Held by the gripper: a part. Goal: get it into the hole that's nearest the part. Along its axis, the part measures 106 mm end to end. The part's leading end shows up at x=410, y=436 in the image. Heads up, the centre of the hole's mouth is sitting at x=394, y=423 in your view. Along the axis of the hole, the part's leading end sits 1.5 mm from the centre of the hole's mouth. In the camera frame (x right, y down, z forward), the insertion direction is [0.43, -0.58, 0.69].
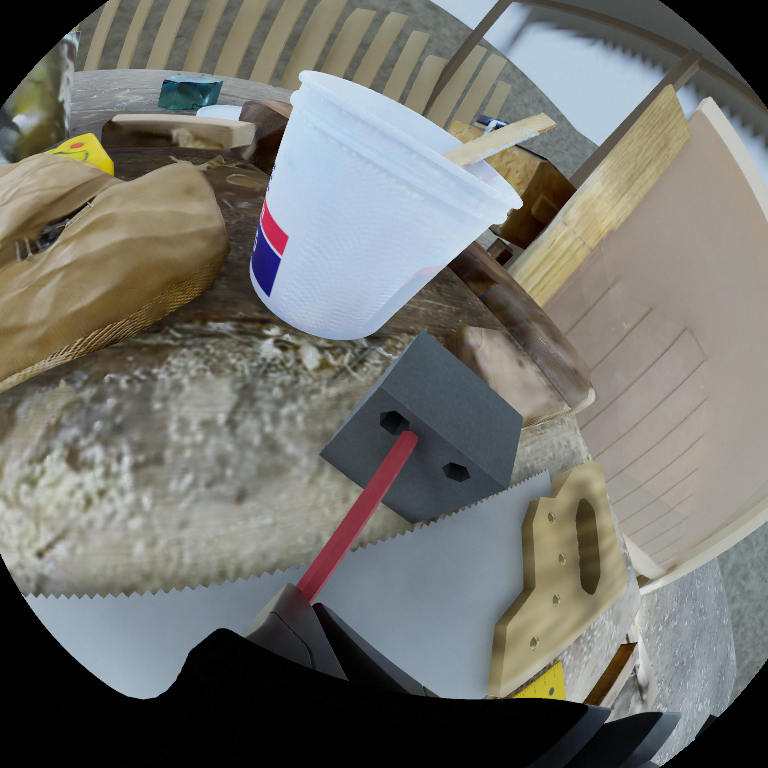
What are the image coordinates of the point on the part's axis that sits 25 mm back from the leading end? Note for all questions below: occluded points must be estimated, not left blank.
x=369, y=499

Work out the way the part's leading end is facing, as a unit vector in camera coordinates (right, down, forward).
[0.49, -0.62, 0.61]

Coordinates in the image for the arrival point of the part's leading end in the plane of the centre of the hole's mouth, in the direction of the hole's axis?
x=412, y=433

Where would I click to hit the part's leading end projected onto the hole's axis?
x=392, y=426

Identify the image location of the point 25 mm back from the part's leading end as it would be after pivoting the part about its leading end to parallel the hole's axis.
x=375, y=498

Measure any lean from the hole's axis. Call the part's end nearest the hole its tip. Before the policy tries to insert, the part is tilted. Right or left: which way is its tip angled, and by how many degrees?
Right, 3 degrees

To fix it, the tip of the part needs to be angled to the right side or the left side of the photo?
It needs to be angled to the left side.

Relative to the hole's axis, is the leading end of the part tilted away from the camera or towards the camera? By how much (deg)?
6° towards

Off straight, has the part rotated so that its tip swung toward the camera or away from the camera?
Toward the camera

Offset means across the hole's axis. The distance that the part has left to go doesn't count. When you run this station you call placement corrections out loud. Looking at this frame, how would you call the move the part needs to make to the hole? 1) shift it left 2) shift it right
1

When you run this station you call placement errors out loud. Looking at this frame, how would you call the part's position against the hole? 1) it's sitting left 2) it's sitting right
2

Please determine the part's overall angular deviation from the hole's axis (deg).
7
